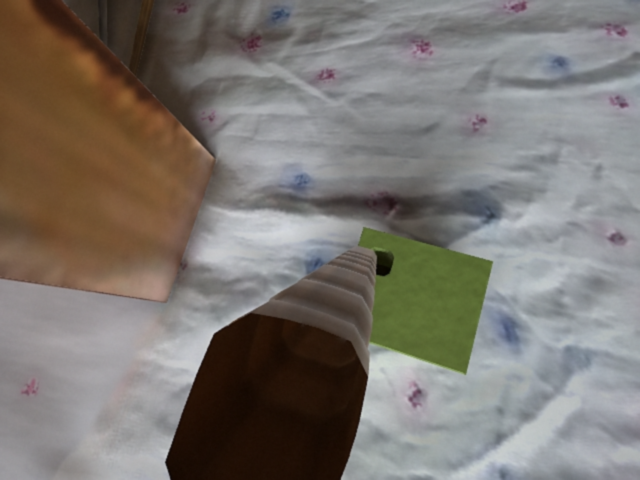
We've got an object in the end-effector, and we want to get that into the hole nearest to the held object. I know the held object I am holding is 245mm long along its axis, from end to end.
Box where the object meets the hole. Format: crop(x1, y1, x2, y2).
crop(310, 180, 430, 300)
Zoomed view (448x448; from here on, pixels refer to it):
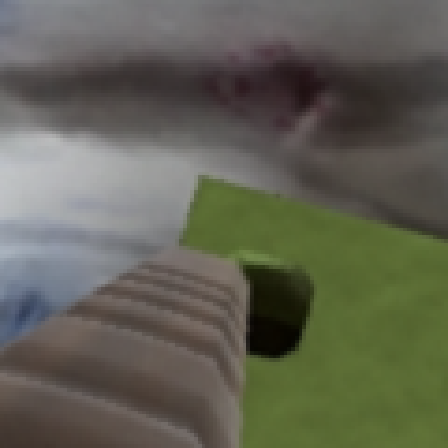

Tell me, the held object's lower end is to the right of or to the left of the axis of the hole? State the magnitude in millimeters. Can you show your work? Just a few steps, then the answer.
Leading end at (191, 301), hole at (257, 304)
Gap along the axis ≈ 15.3 mm
Pushed straight in, it lands at (202, 336)
Its miss has a component of 56.0 px to the left
Scale that way ≈ 12.97 px/mm
Offset = 56.0 / 12.97 = 4.3 mm
=> 4.3 mm left

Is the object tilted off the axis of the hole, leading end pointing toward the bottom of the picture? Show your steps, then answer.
Leading end at (191, 301)
50 mm back along its center line: (128, 413)
If it were straight, that would be at (105, 48)
The difference has a component of 354.9 px toward the bottom of the picture
At about 28.28 px/mm, that's 354.9 / 28.28 = 12.5 mm
Its rear end leans asin(12.5 / 50) = 14° that way, so its leading end points toward the top of the picture
=> no

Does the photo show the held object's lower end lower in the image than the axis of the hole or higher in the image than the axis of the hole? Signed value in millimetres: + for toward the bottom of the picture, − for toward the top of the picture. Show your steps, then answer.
Leading end at (191, 301), hole at (257, 304)
Gap along the axis ≈ 15.3 mm
Pushed straight in, it lands at (202, 336)
Its miss has a component of 31.1 px toward the bottom of the picture
Scale that way ≈ 12.72 px/mm
Offset = 31.1 / 12.72 = 2.4 mm
=> 2.4

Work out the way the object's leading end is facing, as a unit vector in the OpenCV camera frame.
[0.15, -0.02, 0.99]

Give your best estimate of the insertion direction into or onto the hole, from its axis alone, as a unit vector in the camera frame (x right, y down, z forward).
[0.16, 0.23, 0.96]
